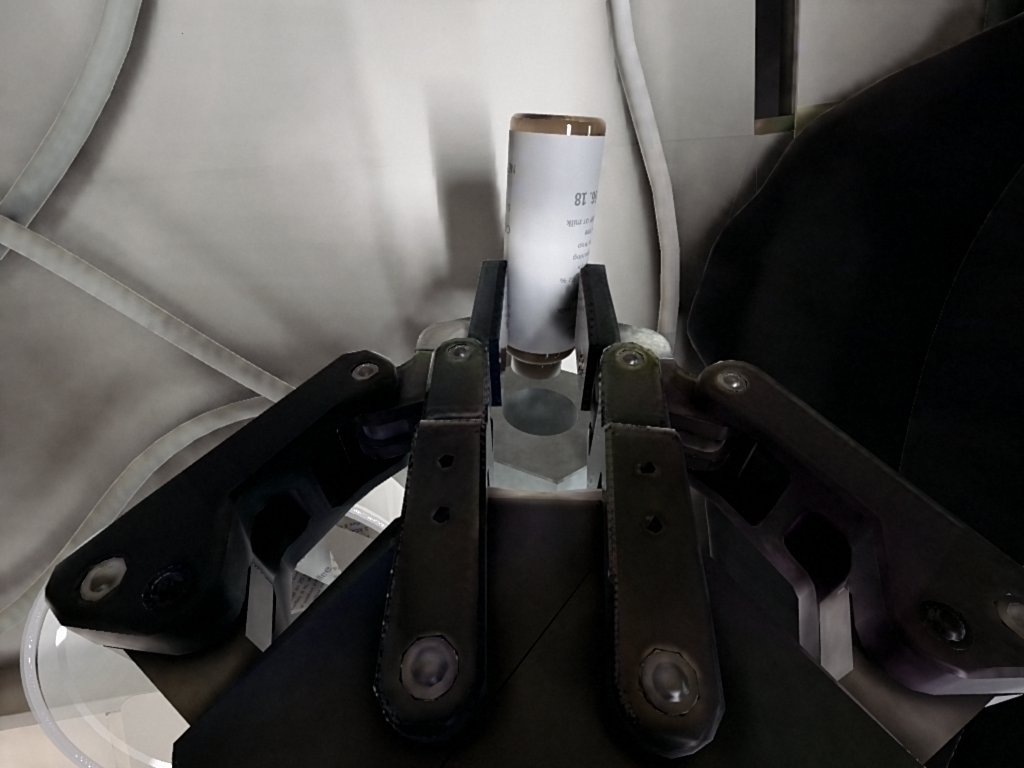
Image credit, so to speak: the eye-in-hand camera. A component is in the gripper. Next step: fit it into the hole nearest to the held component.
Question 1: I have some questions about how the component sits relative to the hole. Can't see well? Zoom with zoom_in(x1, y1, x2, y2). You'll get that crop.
zoom_in(240, 20, 690, 470)
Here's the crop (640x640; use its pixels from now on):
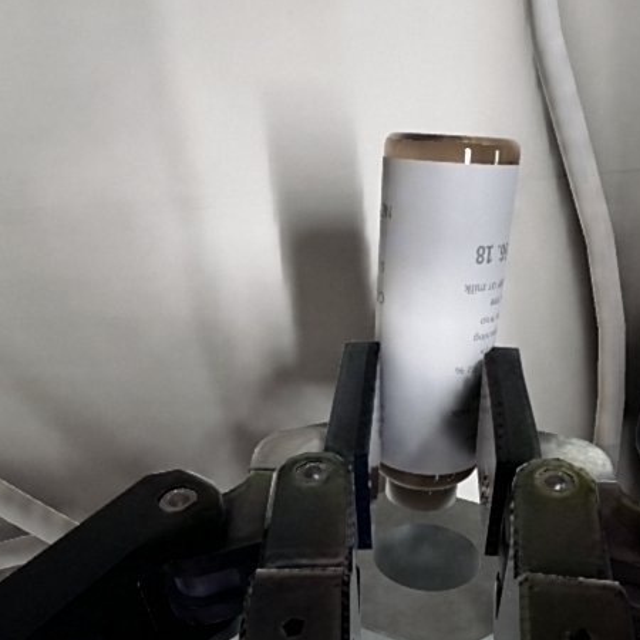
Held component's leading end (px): [421, 493]
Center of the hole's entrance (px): [426, 555]
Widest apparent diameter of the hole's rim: 109 px
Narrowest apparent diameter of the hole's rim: 67 px
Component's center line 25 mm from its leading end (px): [430, 387]
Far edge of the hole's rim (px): [429, 523]
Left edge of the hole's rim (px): [372, 549]
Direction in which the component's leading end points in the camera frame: [-0.05, 0.86, 0.51]
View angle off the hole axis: 52.0 degrees
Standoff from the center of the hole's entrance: 12 mm
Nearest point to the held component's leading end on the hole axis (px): [431, 512]
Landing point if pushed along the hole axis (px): [416, 535]
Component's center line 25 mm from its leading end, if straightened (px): [431, 390]
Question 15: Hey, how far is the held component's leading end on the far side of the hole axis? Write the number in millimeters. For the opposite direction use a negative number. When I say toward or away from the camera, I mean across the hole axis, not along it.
7
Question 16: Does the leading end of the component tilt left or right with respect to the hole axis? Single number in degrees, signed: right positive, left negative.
0.6
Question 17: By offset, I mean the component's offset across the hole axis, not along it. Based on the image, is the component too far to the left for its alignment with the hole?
Yes
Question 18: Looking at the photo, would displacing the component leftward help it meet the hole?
No
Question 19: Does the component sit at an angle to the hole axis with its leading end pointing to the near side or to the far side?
Near side
